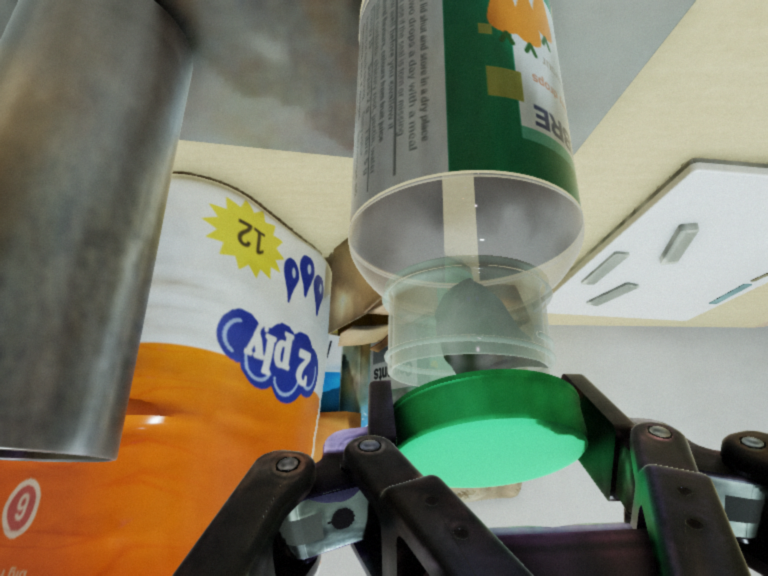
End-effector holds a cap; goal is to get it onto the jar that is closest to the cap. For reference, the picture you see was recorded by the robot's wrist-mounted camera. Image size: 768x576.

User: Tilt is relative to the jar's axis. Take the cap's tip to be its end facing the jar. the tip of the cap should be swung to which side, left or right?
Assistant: right
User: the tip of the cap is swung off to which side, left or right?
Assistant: left
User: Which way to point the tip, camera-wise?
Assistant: Toward the camera.
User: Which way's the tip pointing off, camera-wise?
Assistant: Away from the camera.
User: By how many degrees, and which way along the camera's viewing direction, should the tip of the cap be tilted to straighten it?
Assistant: 15° toward the camera
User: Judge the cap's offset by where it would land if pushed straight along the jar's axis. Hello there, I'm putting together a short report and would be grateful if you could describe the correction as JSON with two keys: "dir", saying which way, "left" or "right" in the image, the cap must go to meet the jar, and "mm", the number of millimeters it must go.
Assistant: {"dir": "left", "mm": 3.4}
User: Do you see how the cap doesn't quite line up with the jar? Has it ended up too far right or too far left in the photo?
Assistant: It's ended up too far right.
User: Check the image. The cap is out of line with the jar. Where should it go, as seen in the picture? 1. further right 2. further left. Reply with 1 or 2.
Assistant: 2
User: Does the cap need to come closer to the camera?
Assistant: Yes.
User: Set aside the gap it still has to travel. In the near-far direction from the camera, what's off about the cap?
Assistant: It's too far from the camera.
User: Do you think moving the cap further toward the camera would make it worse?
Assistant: No
